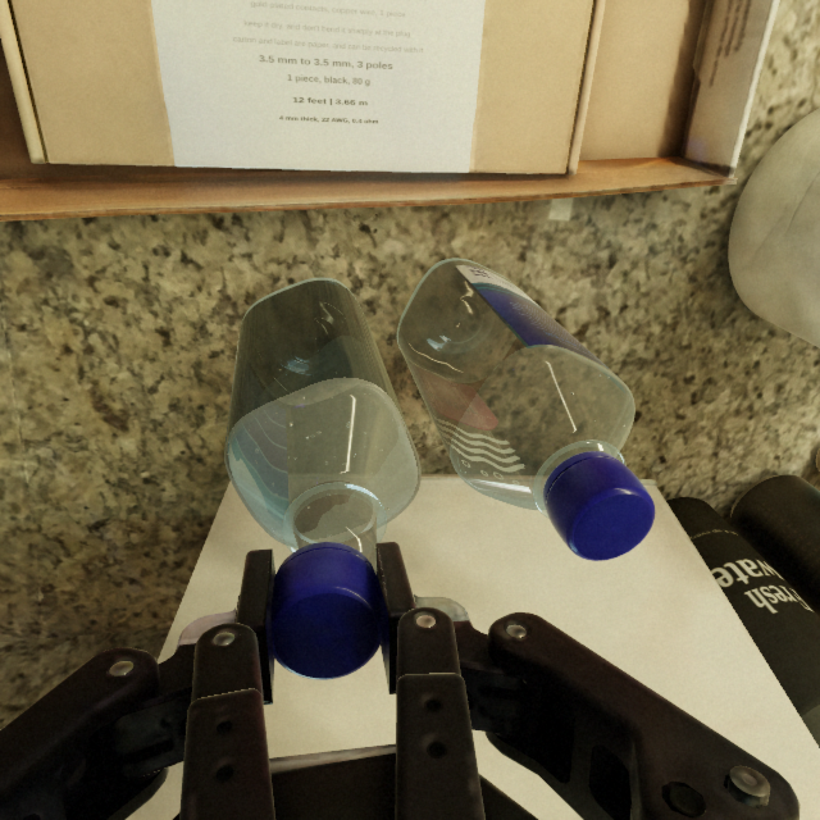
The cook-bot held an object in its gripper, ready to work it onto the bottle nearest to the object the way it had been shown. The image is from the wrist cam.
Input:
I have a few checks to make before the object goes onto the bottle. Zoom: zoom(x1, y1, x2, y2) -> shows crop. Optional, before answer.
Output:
zoom(220, 510, 430, 720)
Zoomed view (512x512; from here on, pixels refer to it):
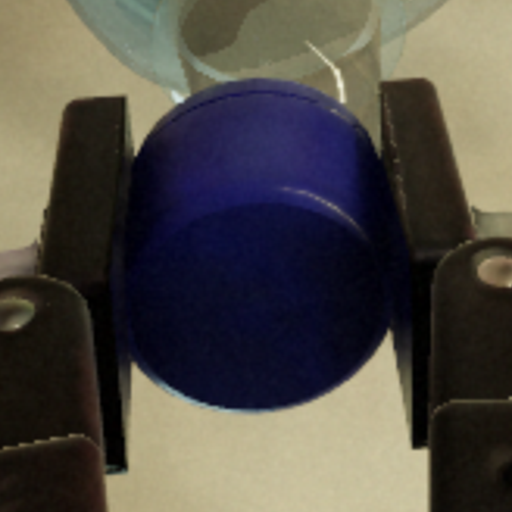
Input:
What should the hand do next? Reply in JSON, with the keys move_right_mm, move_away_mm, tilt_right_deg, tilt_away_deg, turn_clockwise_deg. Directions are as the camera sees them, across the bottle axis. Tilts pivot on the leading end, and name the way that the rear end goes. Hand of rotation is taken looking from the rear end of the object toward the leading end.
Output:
{"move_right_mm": 4.9, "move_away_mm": 0.3, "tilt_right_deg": 3, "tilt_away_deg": 10, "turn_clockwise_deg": 0}
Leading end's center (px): (256, 181)
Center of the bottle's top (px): (294, 139)
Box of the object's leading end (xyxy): [129, 73, 379, 284]
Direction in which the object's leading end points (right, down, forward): [-0.14, -0.33, 0.93]
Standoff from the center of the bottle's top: 6.1 mm
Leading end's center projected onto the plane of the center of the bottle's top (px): (252, 144)
